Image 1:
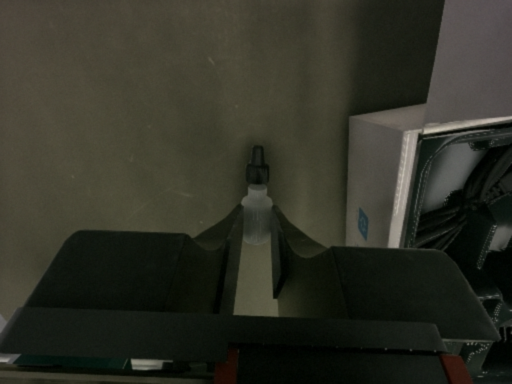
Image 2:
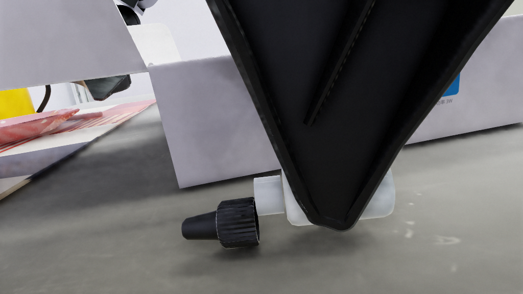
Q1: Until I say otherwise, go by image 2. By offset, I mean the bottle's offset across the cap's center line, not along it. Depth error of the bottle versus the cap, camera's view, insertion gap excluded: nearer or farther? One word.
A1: nearer
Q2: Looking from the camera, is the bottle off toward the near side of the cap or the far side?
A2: Near side
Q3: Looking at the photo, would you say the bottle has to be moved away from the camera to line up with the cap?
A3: Yes
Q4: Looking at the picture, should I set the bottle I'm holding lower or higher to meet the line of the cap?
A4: lower
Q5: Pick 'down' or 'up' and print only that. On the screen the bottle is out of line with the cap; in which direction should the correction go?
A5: down
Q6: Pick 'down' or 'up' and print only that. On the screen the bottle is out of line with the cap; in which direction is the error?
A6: up
